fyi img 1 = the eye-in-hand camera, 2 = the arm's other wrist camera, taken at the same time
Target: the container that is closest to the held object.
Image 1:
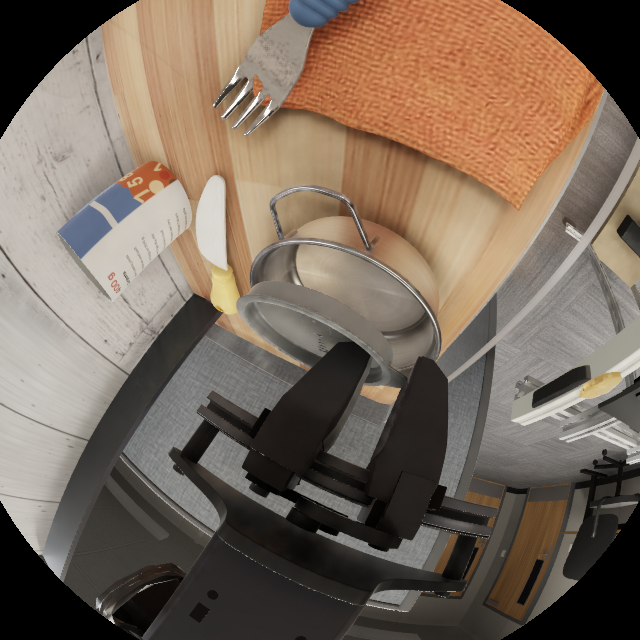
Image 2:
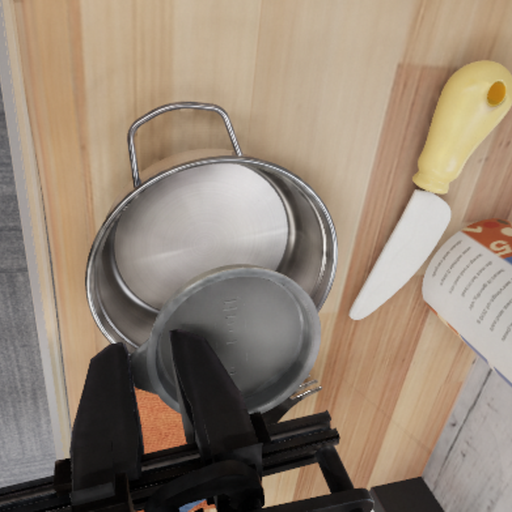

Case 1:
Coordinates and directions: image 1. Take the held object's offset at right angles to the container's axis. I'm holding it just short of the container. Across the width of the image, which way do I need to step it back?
To the right.
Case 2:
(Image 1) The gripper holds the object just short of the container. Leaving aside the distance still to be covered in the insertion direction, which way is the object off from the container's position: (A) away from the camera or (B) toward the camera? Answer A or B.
B
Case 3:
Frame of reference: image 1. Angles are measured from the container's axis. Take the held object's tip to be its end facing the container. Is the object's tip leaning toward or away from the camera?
It's leaning toward the camera.
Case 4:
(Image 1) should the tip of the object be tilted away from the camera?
yes
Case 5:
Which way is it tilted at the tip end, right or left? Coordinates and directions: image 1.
left
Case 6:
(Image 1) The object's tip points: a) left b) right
a
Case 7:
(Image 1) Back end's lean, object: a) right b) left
a
